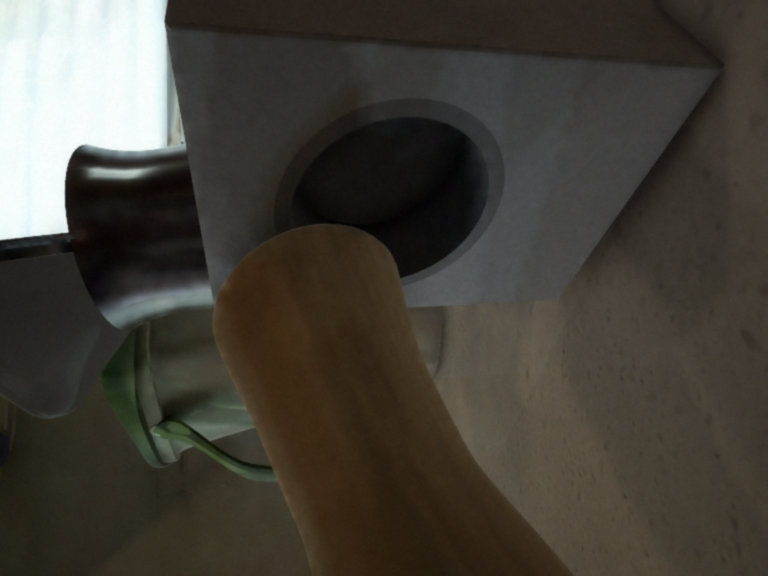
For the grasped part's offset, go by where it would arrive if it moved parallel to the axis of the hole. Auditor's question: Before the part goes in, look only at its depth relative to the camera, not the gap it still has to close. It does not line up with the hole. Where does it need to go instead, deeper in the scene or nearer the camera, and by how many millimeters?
Nearer the camera, 13.7 mm

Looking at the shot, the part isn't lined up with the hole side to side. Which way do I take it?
Right

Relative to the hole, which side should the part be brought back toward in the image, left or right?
Right

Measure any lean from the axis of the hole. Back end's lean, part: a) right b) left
a
